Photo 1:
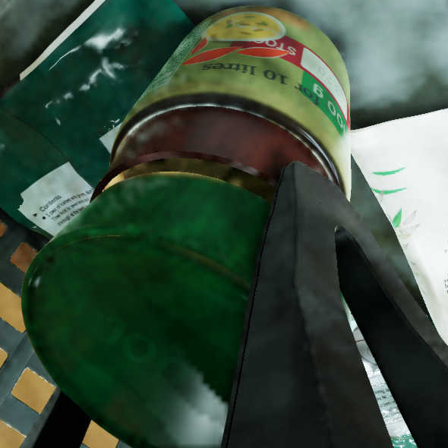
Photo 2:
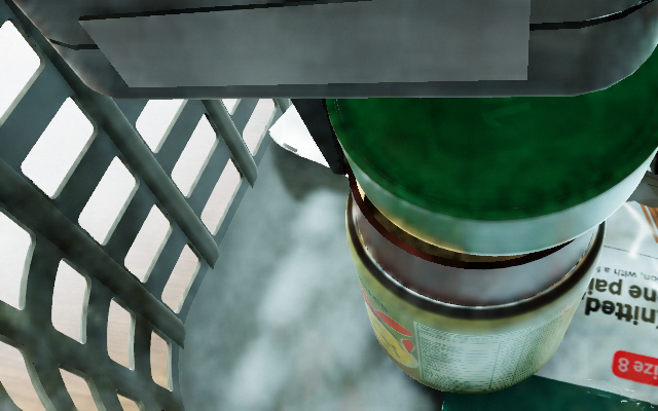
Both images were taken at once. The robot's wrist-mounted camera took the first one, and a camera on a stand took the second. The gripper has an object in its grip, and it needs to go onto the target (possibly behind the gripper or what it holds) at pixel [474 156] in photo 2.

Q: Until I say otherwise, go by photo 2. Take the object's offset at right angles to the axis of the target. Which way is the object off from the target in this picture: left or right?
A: right

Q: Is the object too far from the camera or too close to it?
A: Too far from the camera, by 4.7 mm.

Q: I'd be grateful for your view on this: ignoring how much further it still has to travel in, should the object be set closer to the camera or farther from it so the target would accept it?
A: closer

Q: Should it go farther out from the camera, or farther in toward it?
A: Farther in toward the camera, 4.7 mm.

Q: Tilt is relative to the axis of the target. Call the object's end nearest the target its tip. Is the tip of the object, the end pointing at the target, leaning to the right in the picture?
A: Yes

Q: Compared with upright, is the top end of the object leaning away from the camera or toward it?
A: toward

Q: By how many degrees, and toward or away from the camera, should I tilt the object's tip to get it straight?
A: 10 degrees, toward the camera.

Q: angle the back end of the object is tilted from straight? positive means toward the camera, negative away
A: +10°
